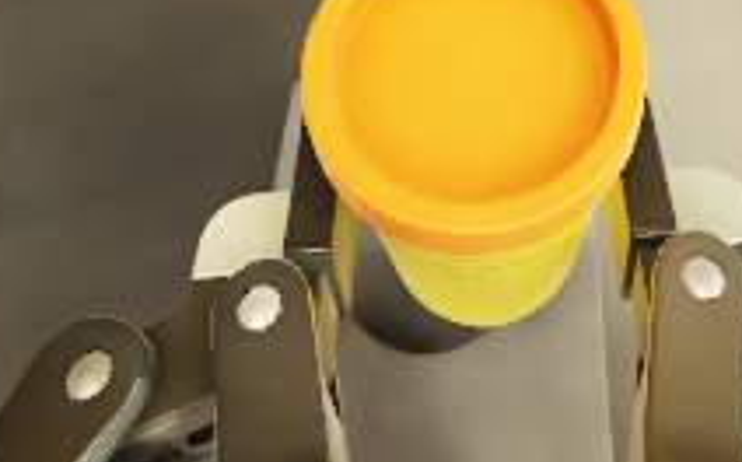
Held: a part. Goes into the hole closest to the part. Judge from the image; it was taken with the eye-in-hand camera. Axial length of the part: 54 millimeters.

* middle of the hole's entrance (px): (431, 229)
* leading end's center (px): (484, 212)
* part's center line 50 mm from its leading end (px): (475, 62)
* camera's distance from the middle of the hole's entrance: 18.7 cm
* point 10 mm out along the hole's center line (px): (428, 212)
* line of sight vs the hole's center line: 18°
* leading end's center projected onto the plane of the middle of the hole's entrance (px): (486, 244)
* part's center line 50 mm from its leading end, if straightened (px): (479, 89)

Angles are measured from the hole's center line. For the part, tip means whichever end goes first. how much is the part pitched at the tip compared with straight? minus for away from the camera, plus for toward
+5°

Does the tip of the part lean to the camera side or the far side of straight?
It leans to the camera side, by 5°.

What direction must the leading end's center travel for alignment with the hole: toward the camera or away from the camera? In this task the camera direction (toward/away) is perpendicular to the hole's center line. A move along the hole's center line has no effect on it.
away

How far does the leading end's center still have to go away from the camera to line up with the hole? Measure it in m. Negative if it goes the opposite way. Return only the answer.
0.0046

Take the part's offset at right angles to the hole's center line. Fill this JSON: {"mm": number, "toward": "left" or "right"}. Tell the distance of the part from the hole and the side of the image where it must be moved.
{"mm": 10.8, "toward": "left"}
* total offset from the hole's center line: 0.0117 m
